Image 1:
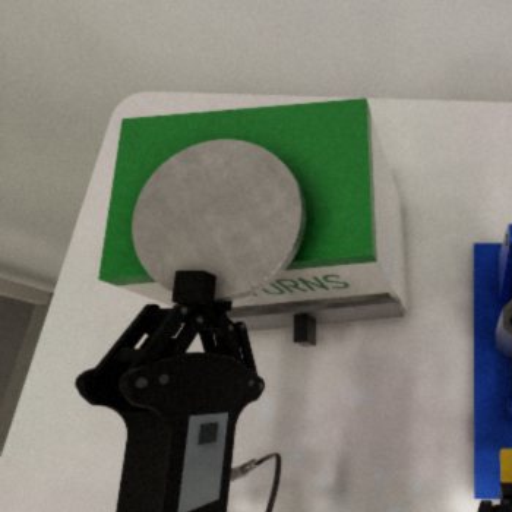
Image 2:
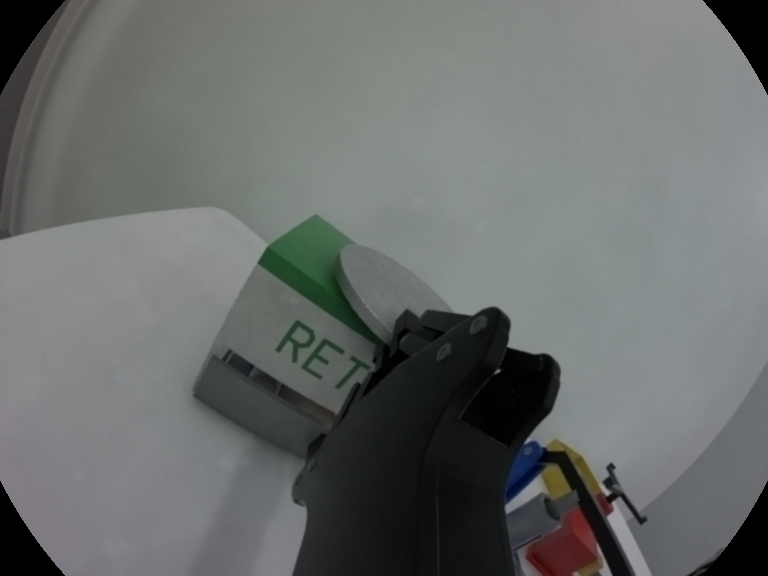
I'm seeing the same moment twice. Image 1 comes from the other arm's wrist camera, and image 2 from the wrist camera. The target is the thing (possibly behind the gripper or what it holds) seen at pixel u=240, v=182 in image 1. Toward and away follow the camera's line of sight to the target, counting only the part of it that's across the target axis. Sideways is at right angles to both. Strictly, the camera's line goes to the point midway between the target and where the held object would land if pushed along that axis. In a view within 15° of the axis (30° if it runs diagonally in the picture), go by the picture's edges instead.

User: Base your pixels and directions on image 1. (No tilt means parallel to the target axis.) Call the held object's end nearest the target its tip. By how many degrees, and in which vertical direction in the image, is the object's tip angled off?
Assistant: 4° up
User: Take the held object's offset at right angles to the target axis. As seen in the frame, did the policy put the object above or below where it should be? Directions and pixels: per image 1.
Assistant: Below
